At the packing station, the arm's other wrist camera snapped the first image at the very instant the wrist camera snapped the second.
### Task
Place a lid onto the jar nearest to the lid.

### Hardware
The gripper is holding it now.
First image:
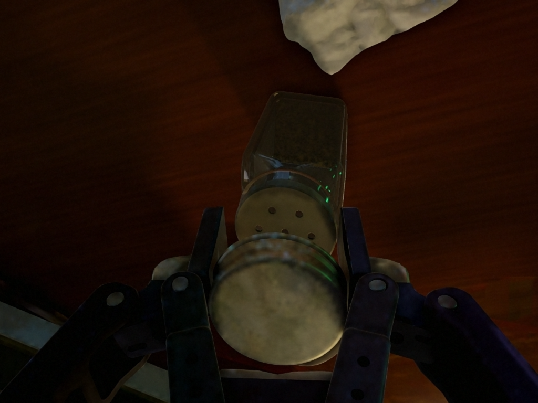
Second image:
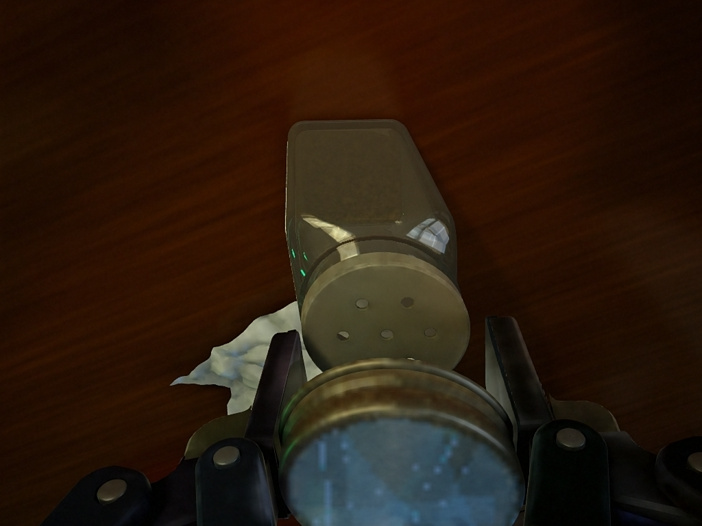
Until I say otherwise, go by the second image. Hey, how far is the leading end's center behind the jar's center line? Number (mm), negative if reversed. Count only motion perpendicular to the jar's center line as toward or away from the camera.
-1
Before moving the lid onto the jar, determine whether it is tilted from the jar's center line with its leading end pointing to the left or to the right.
Right
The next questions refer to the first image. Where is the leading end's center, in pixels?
(279,290)
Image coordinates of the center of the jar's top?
(284,233)
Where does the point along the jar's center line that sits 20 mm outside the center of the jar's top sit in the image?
(278,263)
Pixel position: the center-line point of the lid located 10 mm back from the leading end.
(279,311)
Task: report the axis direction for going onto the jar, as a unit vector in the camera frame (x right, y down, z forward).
[0.13, -0.49, 0.86]
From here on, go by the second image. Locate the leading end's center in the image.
(397,444)
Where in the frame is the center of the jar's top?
(387,334)
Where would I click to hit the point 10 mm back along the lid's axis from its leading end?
(399,489)
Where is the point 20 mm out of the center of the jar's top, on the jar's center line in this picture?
(398,393)
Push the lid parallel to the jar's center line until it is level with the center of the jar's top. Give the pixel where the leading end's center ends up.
(379,334)
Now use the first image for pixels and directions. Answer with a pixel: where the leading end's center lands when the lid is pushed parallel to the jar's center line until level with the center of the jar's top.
(289,234)
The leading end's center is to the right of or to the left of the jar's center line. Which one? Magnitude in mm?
2 mm right
